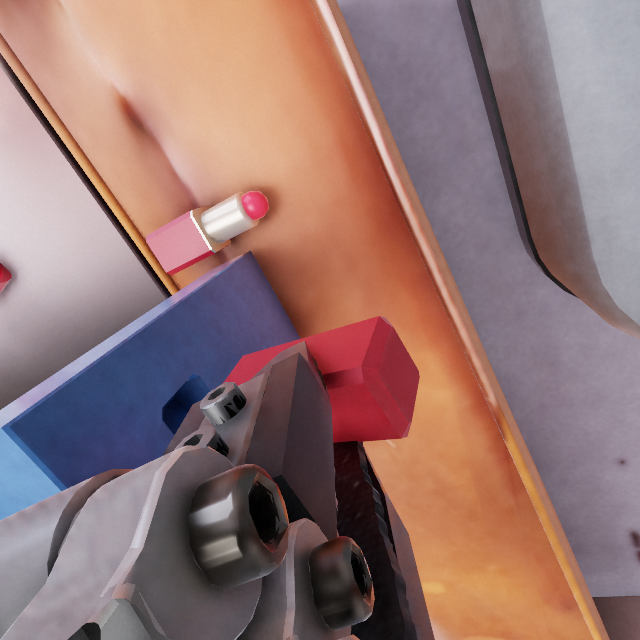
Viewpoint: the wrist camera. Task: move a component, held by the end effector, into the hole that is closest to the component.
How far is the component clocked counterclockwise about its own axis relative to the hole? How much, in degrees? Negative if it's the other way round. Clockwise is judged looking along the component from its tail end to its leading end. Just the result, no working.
7

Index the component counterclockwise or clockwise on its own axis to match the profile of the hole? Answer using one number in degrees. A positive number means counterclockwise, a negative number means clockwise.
-7

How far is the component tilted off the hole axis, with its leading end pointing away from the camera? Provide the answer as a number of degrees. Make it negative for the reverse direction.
12

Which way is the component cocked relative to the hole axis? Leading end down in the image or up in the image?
up

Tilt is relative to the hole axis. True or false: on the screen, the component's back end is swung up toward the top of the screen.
False

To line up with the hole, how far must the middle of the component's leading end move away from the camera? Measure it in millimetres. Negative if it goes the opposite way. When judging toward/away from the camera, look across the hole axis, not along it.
0.7

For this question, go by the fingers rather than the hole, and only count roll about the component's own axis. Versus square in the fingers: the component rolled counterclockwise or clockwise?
counterclockwise

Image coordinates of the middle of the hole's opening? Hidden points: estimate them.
(198,417)

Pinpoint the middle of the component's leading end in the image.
(250,401)

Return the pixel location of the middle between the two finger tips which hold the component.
(313,378)

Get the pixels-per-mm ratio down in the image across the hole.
3.3

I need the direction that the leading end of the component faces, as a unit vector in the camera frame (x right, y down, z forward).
[-0.79, 0.25, 0.56]

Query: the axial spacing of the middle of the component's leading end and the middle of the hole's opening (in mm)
20.2 mm

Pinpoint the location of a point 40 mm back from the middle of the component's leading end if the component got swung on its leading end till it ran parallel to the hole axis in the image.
(383,358)

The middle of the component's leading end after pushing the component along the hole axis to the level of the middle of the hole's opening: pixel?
(196,418)
